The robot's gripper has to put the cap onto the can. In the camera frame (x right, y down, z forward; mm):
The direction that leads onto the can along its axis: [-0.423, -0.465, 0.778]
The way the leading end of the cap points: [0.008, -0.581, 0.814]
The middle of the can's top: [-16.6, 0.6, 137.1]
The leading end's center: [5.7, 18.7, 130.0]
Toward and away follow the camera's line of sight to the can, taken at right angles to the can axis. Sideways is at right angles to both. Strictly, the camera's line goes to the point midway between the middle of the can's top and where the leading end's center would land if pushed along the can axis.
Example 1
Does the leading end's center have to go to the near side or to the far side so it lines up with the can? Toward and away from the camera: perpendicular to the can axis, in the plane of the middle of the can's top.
near side

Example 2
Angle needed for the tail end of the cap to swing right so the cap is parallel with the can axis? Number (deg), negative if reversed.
25

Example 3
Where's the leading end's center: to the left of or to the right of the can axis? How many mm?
6.4 mm right
